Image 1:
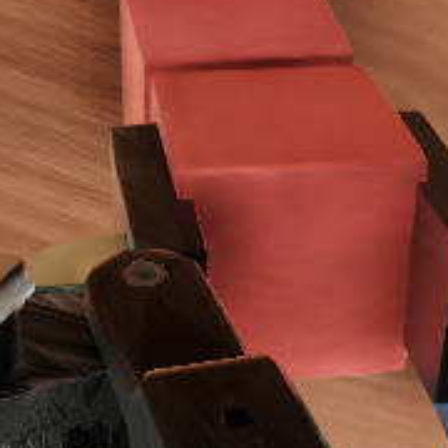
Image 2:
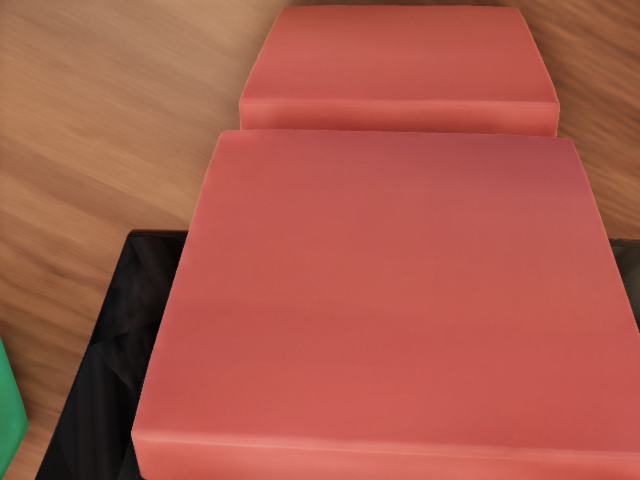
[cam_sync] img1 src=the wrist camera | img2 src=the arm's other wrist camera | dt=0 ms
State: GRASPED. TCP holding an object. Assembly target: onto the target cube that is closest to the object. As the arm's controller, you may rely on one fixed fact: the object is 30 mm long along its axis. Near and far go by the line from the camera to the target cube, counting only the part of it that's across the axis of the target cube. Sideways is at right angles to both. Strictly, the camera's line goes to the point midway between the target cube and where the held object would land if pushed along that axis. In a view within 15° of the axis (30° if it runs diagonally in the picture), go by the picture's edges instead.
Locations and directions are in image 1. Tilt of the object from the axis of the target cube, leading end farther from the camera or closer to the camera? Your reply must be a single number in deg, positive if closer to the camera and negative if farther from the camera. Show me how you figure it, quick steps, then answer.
If it were straight, the object would be seen about 35° from end-on
It's seen about 27° from end-on
Its rear end leans 35 - 27 = 8° closer to the camera, so its leading end points farther from the camera
Final answer: -8

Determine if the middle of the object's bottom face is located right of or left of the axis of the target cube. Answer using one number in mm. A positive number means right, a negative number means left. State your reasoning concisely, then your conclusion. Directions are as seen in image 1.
Leading end at (255, 166), target cube at (248, 152)
Gap along the axis ≈ 2.9 mm
Pushed straight on, it lands at (251, 154)
Its miss has a component of 2.4 px right
Scale that way ≈ 7.22 px/mm
Offset = 2.4 / 7.22 = 0.3 mm
Final answer: 0.3

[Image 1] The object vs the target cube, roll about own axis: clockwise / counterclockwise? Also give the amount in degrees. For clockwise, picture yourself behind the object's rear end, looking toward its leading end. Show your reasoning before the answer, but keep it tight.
Across its leading end, its midline runs from (149, 171) to (358, 160)
Matched to the target cube, that would run from (149, 172) to (358, 158)
So it's rolled about 1° clockwise
Final answer: 1° clockwise

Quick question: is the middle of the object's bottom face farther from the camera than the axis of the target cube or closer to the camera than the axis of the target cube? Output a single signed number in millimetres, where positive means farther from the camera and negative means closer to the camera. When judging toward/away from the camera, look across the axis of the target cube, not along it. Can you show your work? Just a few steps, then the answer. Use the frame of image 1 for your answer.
Image 1: leading end at (255, 166), target cube at (248, 152)
Image 2: leading end at (386, 255), target cube at (391, 241)
Let g be the gap along the axis, d the offset away from image 1's camera, and s the offset to the right in image 1
s ≈ 0.3 mm
In image 1 it looks 2.1 mm out along the axis: 0.57 g + 0.82 d = 2.1
In image 2 it looks 1.4 mm out along the axis: 0.56 g - 0.79 d + 0.25 s = 1.4
Solving: g = 3.0 mm, d = 0.5 mm
Final answer: 0.5
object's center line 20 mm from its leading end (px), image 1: (283, 234)
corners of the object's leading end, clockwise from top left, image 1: (149, 71), (364, 63), (350, 252), (149, 263)
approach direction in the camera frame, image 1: [0.00, -0.50, 0.86]
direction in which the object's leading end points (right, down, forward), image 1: [0.03, -0.38, 0.93]
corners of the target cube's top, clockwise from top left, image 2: (232, 97), (567, 102), (521, 360), (255, 348)
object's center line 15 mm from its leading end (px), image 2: (386, 384)
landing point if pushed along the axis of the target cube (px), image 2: (386, 238)
